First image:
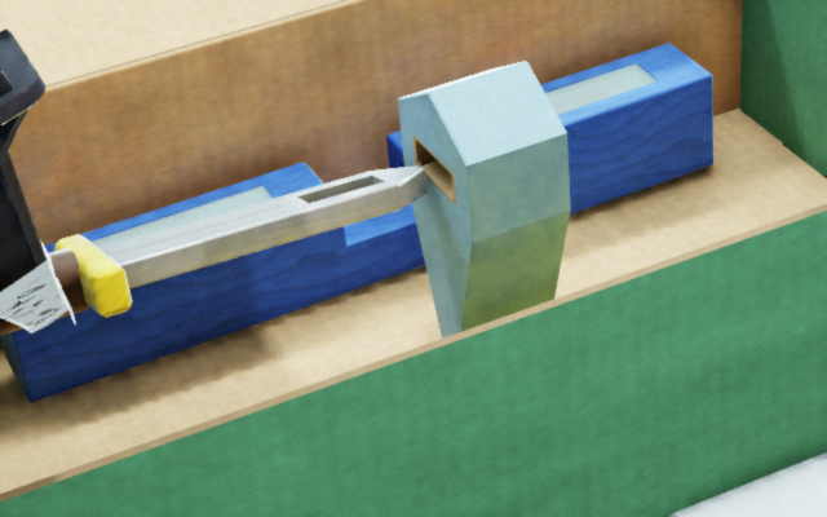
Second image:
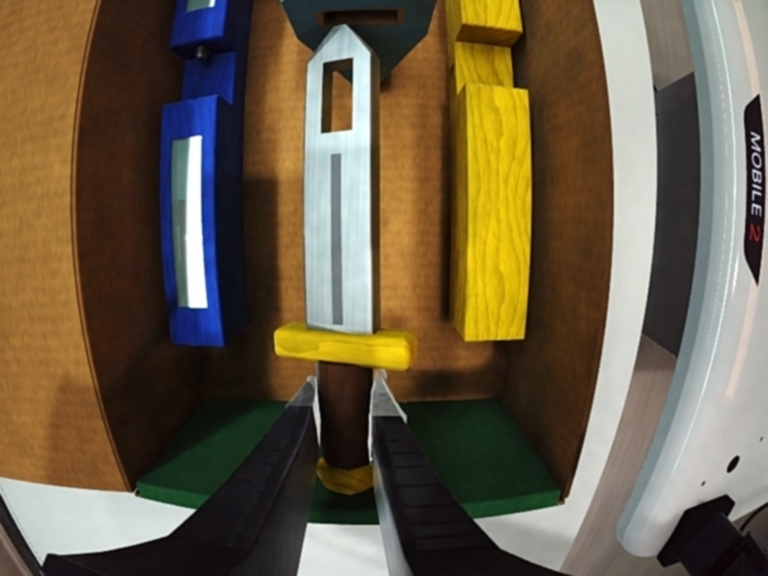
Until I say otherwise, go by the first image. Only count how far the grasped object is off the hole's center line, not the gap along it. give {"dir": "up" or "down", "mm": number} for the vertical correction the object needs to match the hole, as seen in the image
{"dir": "up", "mm": 1}

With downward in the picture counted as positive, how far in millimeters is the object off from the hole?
+1 mm

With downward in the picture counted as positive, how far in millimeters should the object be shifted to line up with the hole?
-1 mm

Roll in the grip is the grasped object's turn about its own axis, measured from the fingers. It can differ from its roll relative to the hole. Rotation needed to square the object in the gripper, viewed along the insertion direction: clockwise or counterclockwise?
Clockwise

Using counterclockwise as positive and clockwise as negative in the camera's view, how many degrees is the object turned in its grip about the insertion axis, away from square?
+17°

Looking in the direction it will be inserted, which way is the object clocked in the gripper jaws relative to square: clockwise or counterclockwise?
Counterclockwise

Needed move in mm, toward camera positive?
7 mm

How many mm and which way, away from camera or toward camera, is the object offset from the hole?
7 mm away from the camera.

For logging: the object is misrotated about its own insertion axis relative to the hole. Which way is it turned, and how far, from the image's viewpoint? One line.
counterclockwise 17 degrees

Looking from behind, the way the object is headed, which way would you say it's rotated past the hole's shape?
Counterclockwise.

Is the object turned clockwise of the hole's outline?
No.

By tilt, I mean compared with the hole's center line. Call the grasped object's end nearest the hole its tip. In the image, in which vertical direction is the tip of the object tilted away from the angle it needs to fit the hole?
Down

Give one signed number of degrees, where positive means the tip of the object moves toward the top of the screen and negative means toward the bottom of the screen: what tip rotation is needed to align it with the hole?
2

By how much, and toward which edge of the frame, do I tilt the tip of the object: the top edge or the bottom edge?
2° toward the top edge
